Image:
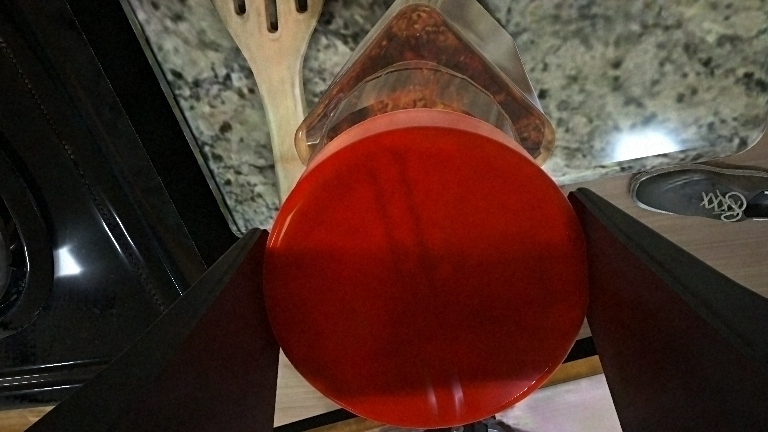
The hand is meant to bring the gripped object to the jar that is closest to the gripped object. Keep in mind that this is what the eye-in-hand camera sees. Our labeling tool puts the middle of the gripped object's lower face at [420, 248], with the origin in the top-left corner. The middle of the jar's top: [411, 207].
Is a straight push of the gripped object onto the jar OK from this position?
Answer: No. Swing the gripped object's back end 4° left and 14° farther from the camera, pivoting on its leading end. Shift the gripped object 3.3 mm left and 1.6 mm closer to the camera. Then push it straight on.
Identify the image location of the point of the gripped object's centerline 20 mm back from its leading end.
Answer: [424, 290]
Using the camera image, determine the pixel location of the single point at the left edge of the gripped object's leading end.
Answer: [283, 230]
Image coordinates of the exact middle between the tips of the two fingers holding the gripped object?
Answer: [409, 220]
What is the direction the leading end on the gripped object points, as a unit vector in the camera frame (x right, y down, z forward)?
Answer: [0.03, -0.30, 0.95]
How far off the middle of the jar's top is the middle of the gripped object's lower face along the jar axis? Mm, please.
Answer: 13.2 mm
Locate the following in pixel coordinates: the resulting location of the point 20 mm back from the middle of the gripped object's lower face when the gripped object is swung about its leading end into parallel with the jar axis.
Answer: [412, 313]
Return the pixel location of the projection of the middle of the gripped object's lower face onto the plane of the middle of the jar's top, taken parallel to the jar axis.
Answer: [424, 215]
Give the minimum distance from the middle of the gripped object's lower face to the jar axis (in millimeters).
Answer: 3.6 mm
